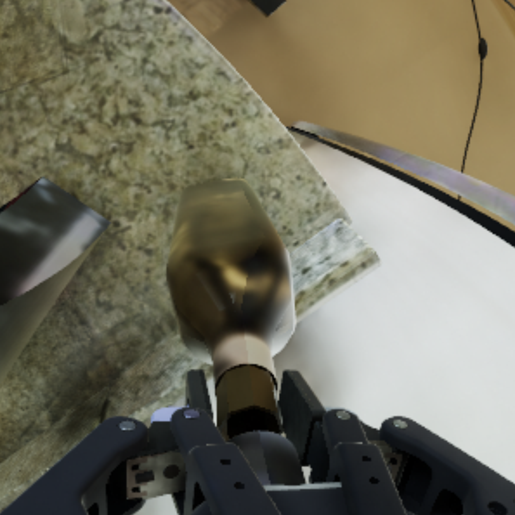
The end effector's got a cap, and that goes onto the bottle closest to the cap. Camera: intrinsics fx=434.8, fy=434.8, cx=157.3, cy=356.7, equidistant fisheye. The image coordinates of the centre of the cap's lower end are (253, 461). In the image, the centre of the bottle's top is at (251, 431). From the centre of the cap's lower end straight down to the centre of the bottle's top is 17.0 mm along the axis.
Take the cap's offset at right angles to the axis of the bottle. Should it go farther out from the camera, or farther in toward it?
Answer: Farther out from the camera, 2 mm.
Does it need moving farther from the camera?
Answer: Yes.
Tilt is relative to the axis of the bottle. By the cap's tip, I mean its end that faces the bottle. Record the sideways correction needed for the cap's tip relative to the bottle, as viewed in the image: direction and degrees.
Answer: Right, 4°
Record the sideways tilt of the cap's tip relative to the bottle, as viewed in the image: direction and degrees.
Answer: Left, 4°
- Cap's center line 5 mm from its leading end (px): (255, 472)
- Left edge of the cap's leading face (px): (209, 468)
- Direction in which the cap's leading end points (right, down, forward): [0.02, -0.54, 0.84]
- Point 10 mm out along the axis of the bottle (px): (253, 450)
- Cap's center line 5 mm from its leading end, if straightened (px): (254, 472)
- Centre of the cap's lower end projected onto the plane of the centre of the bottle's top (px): (249, 428)
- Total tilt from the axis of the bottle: 4 degrees
